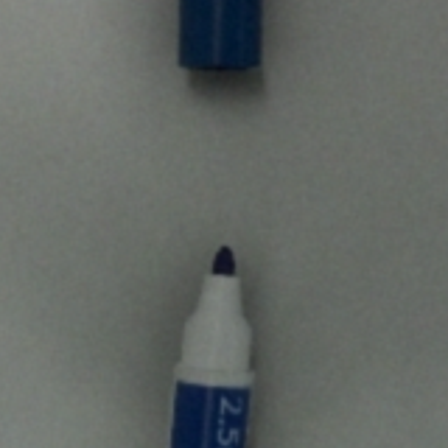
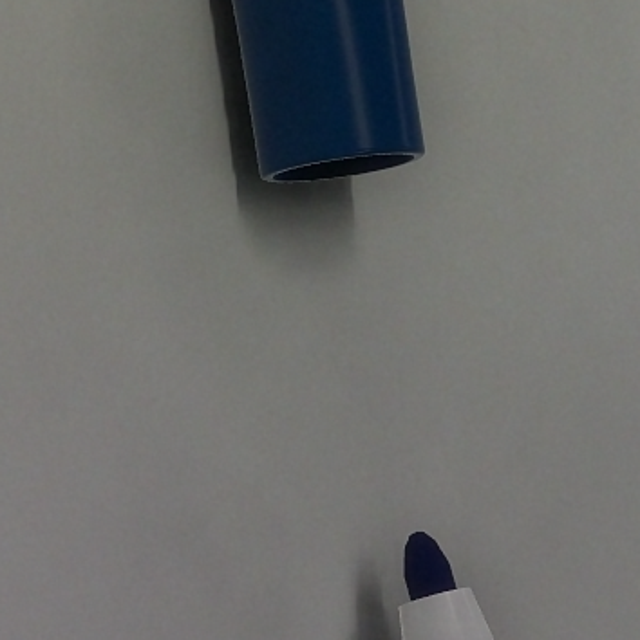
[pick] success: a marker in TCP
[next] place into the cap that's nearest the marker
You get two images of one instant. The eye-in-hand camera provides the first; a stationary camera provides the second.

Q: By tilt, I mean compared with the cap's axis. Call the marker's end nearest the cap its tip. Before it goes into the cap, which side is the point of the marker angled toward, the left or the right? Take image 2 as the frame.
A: It's angled toward the left.
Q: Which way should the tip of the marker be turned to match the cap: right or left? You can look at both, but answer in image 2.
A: Right
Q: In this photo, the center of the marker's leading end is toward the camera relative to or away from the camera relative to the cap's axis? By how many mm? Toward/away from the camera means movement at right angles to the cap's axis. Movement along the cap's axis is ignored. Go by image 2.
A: away, 1 mm
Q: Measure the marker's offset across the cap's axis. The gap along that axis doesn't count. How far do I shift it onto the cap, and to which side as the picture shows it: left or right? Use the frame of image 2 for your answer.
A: 2 mm to the left
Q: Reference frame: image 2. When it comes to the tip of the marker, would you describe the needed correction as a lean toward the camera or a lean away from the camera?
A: Toward
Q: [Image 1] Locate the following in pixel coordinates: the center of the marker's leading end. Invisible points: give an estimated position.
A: (225, 246)
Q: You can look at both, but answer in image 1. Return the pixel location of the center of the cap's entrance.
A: (219, 68)
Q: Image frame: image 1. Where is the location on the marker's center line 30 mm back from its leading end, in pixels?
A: (211, 397)
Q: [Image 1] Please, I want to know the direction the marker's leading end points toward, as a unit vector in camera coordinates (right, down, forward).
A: [0.09, -0.99, -0.07]
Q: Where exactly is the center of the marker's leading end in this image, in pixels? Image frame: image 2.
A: (416, 531)
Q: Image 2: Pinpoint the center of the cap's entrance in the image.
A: (343, 168)
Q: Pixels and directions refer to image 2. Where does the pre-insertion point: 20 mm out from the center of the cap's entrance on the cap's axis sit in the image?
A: (374, 375)
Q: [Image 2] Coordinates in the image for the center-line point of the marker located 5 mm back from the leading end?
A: (431, 586)
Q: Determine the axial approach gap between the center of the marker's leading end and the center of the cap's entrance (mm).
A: 35 mm
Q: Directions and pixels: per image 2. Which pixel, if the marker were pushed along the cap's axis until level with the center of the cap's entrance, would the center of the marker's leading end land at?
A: (359, 166)
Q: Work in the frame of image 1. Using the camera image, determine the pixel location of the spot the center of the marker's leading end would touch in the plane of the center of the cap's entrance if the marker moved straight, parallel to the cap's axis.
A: (229, 68)
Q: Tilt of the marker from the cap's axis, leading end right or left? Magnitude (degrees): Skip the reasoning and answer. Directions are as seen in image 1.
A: right, 4 degrees
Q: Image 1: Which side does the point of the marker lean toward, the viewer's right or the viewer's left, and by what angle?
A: The viewer's right, 4°
